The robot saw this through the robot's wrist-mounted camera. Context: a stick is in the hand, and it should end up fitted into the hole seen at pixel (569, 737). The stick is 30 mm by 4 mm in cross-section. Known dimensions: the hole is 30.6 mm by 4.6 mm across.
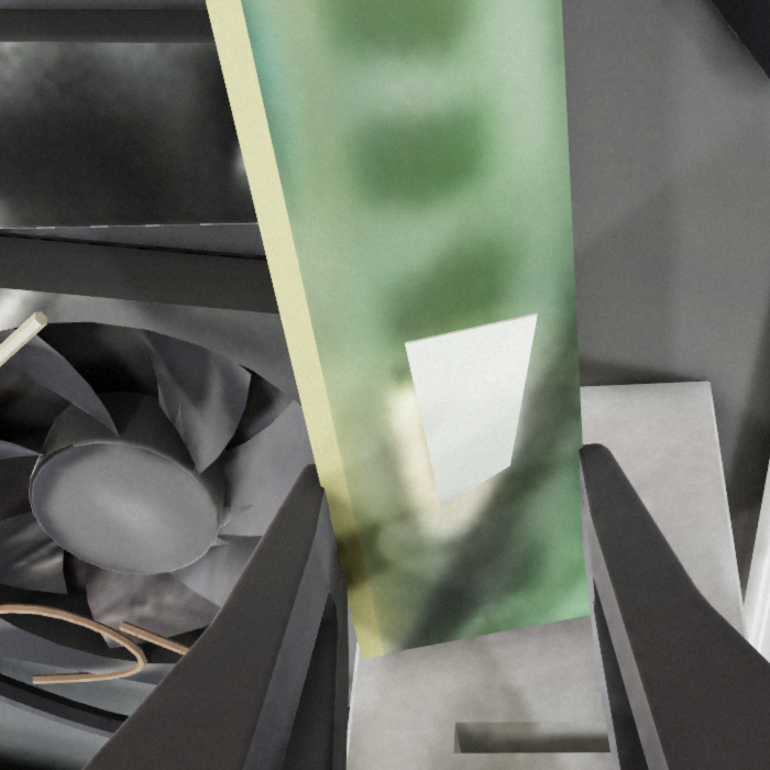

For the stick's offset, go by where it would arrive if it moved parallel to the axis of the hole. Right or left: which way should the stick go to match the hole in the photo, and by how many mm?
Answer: Right, 10.4 mm
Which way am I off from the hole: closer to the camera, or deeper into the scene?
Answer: Deeper into the scene.
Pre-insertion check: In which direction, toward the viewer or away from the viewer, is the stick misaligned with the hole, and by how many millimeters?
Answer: Away from the viewer, 7.6 mm
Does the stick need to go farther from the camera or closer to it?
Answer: Closer to the camera, by 7.6 mm.
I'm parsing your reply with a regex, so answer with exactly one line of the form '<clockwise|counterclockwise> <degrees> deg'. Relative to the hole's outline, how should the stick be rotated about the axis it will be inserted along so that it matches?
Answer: clockwise 12.6 deg
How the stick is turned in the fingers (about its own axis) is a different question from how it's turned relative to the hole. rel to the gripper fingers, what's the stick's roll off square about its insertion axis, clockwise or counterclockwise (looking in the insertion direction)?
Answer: counterclockwise
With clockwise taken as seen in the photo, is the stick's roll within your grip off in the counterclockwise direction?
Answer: Yes
